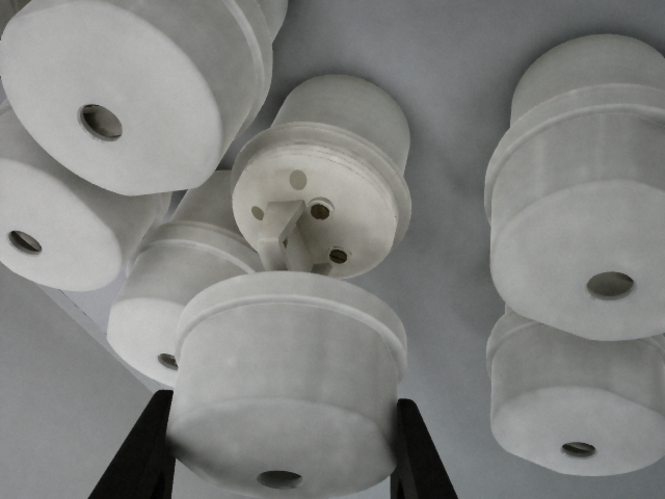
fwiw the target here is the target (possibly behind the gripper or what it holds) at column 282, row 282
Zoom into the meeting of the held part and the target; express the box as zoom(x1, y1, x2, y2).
zoom(190, 169, 520, 499)
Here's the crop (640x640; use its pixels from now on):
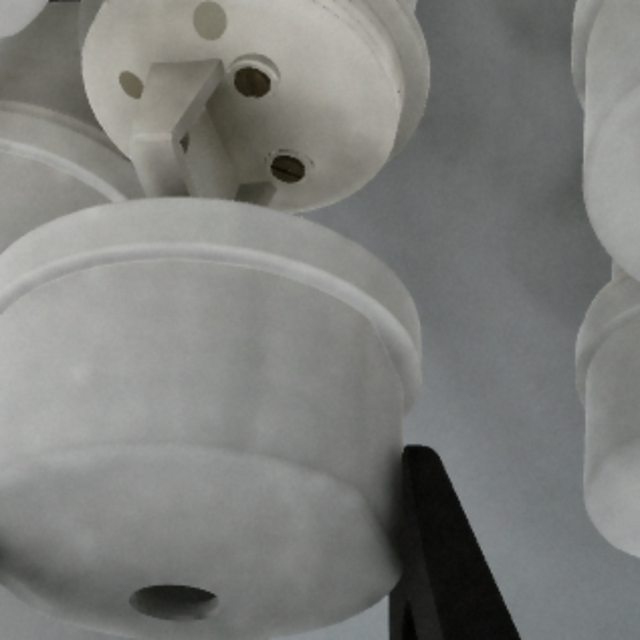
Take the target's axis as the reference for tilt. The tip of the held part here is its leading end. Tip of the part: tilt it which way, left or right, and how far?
11° to the right
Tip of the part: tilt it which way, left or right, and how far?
11° to the right
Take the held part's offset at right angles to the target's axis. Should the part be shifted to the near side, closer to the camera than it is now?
Yes
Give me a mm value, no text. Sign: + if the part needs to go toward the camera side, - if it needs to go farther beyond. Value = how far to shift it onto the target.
0.8
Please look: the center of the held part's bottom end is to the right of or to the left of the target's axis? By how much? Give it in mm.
6.7 mm right
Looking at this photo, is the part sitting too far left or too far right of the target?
It's sitting too far right.
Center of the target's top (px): (179, 219)
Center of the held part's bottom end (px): (199, 334)
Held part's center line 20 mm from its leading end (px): (185, 496)
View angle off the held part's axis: 57°
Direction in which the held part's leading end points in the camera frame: [0.03, -0.75, 0.66]
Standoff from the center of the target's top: 14.2 mm
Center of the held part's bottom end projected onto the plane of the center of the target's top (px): (229, 241)
